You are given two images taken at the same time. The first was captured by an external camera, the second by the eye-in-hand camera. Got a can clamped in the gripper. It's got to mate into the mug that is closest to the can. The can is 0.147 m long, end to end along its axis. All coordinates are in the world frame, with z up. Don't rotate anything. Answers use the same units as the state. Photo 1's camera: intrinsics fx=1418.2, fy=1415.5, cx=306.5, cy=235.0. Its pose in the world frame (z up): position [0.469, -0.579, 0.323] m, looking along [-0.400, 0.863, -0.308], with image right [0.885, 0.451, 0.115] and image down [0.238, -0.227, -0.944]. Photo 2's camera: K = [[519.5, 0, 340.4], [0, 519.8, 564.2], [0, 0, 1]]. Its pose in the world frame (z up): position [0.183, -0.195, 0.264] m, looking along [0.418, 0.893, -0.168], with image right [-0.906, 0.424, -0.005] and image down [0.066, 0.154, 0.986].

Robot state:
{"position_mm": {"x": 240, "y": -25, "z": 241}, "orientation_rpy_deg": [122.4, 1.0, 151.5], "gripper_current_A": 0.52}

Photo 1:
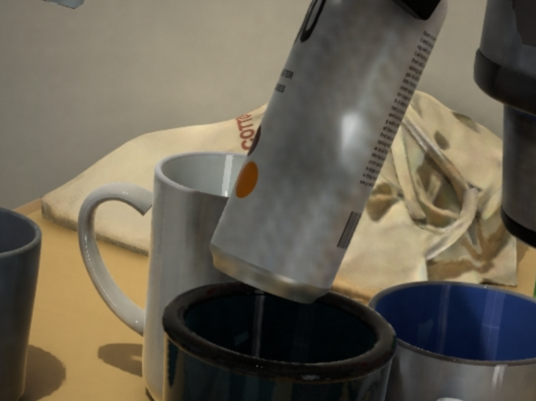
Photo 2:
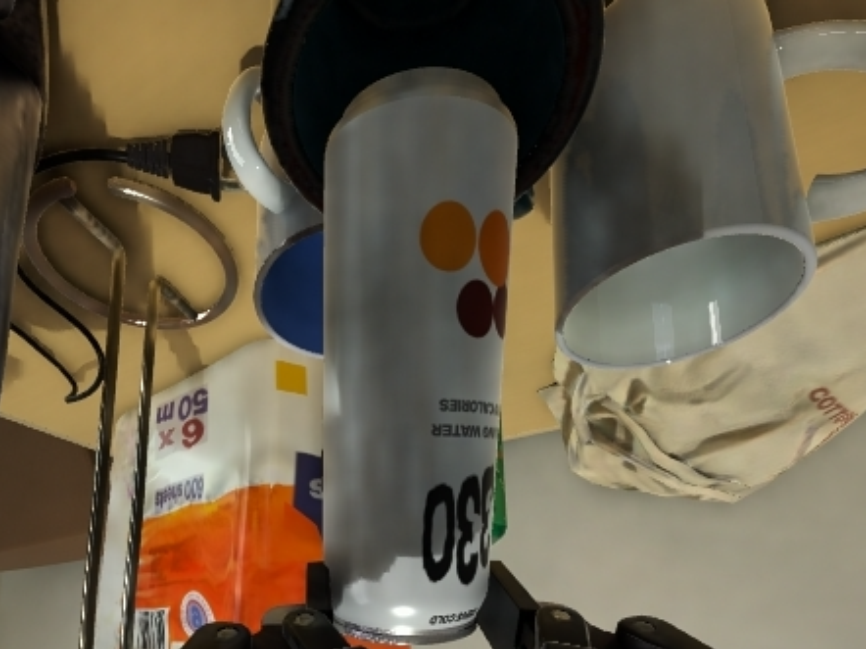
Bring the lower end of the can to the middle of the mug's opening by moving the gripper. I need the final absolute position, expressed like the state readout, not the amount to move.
{"x": 243, "y": -10, "z": 220}
